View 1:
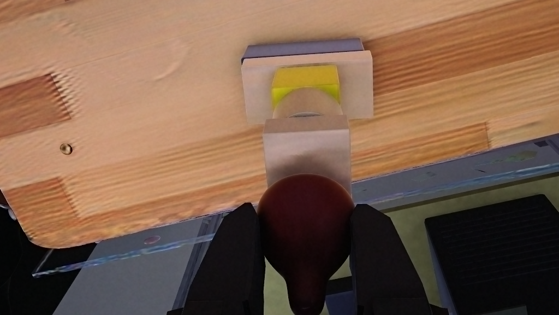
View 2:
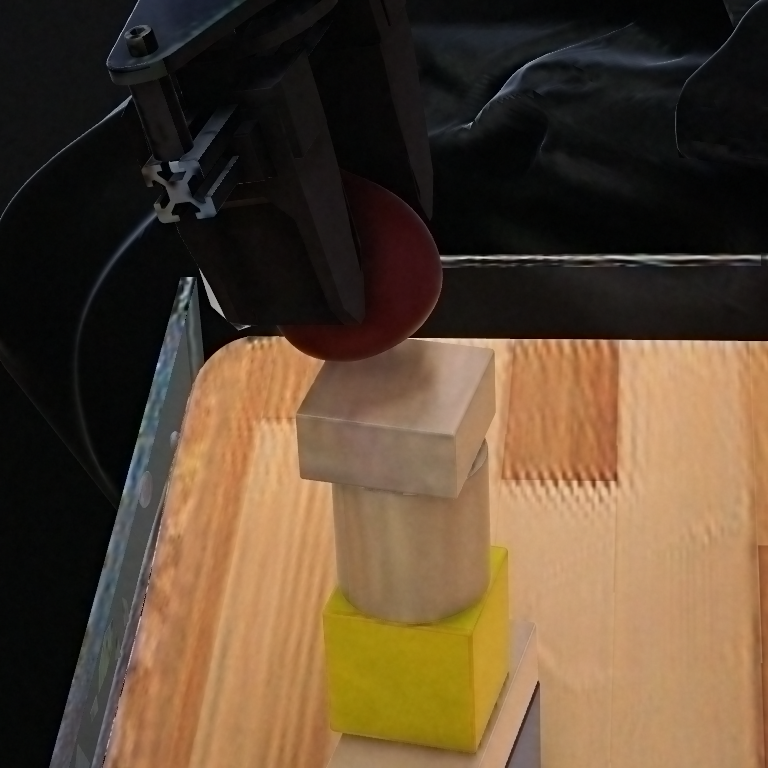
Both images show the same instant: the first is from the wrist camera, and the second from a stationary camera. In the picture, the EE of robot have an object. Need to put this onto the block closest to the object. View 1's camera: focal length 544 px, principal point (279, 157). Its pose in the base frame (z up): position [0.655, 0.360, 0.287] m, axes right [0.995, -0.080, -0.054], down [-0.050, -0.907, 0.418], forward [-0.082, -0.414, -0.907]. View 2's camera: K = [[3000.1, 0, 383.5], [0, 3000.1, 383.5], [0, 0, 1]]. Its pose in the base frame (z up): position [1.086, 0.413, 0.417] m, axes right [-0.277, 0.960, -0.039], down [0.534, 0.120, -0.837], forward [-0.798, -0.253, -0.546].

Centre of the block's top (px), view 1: (308, 171)
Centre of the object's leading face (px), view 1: (305, 193)
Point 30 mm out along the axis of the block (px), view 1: (307, 217)
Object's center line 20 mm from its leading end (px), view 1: (306, 245)
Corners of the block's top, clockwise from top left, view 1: (261, 133), (350, 128), (352, 208), (269, 211)
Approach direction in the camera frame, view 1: [0.05, -0.42, 0.91]
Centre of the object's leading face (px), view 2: (378, 330)
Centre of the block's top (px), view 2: (396, 379)
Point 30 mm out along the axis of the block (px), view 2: (390, 237)
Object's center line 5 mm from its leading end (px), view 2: (367, 307)
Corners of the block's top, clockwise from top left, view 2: (341, 327), (496, 346), (455, 434), (293, 413)
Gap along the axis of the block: 0.0096 m
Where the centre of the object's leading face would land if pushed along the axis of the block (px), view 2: (380, 374)
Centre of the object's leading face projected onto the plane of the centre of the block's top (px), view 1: (306, 180)

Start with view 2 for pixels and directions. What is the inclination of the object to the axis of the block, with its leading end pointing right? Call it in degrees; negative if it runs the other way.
22

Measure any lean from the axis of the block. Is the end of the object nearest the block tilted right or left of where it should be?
right

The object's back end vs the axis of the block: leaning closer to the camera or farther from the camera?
Farther

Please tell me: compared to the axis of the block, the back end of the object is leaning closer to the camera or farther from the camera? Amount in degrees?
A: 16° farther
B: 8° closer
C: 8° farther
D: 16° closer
C

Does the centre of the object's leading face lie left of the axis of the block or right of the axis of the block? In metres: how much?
0.0029 m left

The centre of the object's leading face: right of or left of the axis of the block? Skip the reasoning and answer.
Left

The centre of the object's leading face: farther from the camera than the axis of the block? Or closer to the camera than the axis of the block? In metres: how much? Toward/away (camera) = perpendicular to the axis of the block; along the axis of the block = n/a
0.0019 m farther

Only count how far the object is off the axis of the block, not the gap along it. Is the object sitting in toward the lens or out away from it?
out

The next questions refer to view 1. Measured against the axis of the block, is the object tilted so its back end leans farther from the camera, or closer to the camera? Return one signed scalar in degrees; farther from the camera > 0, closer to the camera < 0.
23

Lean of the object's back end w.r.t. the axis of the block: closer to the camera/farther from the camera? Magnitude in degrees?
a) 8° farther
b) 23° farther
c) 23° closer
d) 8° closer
b
